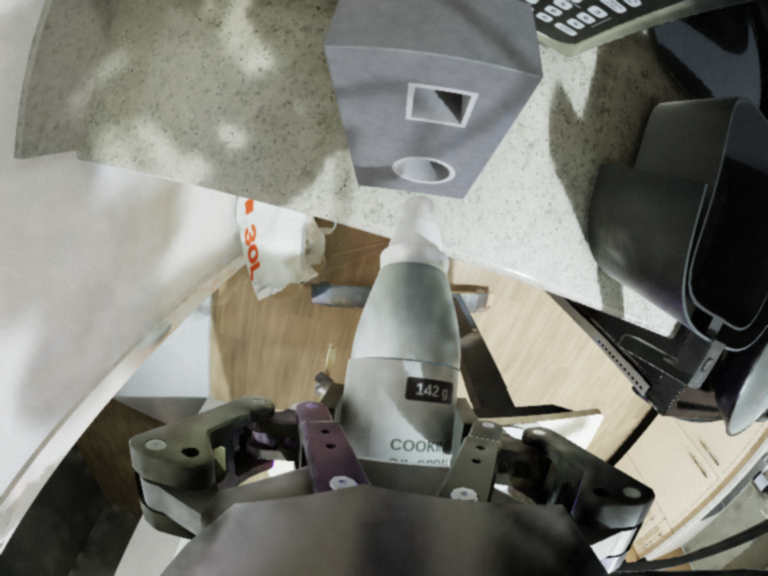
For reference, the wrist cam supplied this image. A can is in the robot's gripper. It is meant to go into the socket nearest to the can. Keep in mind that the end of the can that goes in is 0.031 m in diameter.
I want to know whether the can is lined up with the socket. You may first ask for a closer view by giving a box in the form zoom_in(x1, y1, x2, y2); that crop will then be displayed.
zoom_in(300, 120, 610, 430)
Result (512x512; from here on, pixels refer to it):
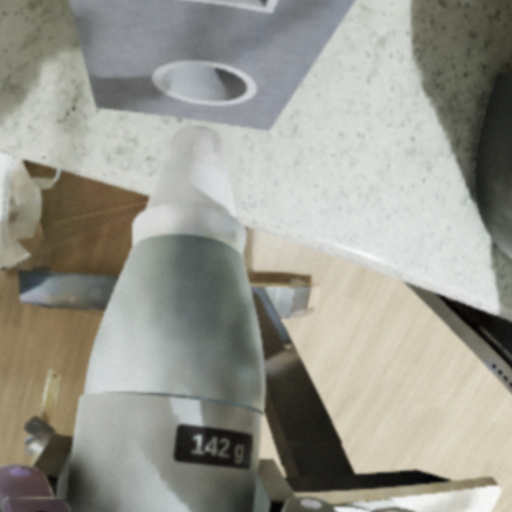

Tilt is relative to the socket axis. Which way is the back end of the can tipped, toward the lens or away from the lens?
Toward the lens

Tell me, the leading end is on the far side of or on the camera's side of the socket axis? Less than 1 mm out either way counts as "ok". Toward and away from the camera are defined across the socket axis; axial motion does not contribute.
camera's side

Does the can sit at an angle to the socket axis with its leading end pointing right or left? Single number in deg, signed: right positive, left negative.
-1

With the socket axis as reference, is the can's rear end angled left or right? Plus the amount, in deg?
right, 1 deg

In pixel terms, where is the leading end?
(197, 136)

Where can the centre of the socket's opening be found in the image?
(204, 84)

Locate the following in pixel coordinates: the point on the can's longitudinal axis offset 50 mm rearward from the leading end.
(185, 266)

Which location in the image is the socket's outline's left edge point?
(161, 79)

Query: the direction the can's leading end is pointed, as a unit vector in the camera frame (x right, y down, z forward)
[0.12, -0.93, 0.35]

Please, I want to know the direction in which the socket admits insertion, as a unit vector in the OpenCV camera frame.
[0.13, -0.99, 0.06]

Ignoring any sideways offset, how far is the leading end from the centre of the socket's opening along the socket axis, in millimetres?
24.5 mm

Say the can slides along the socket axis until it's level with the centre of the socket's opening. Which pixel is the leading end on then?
(204, 74)
